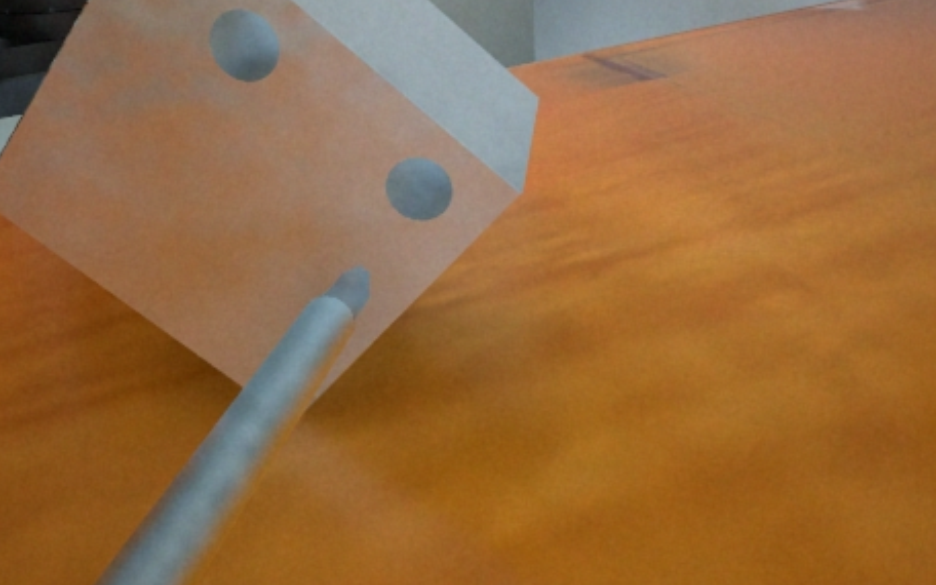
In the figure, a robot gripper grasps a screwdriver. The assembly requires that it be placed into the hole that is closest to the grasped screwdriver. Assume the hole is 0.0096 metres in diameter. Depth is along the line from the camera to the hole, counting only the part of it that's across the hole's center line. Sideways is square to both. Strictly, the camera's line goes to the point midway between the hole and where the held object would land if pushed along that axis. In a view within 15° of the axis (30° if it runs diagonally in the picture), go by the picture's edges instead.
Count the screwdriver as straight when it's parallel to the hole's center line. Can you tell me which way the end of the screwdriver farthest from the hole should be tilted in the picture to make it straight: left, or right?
Right
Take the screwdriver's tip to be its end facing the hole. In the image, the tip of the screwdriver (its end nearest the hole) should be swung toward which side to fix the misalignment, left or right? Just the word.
left
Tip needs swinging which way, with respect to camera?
Toward the camera.
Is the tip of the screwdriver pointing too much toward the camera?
No
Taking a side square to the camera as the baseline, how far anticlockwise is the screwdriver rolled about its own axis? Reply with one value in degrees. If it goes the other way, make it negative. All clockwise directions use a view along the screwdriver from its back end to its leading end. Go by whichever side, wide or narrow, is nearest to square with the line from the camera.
-7
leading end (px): (362,271)
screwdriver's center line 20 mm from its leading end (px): (307,352)
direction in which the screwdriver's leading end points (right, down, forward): [0.20, -0.43, 0.88]
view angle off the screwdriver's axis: 28°
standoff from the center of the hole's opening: 25.6 mm
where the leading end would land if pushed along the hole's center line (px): (402,184)
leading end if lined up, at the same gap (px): (382,277)
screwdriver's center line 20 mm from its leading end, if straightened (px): (318,368)
